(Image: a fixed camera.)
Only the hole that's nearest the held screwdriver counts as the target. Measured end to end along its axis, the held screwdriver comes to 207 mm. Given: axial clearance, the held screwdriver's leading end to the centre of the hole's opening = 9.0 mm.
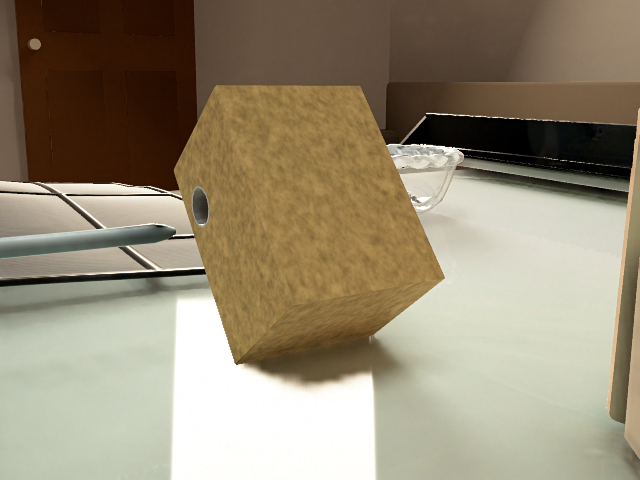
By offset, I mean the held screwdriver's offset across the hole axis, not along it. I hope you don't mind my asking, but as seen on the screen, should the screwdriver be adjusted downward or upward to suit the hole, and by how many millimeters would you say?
Upward, 6 mm

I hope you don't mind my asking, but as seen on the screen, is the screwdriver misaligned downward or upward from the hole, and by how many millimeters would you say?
Downward, 6 mm

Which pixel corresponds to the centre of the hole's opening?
(200, 206)

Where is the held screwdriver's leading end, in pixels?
(175, 231)

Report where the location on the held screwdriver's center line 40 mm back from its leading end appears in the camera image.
(18, 246)

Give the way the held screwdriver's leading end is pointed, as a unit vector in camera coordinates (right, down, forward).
[0.86, -0.10, 0.51]

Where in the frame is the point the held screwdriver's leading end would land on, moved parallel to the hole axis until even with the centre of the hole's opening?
(206, 227)

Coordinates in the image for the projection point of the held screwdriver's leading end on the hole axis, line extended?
(169, 209)
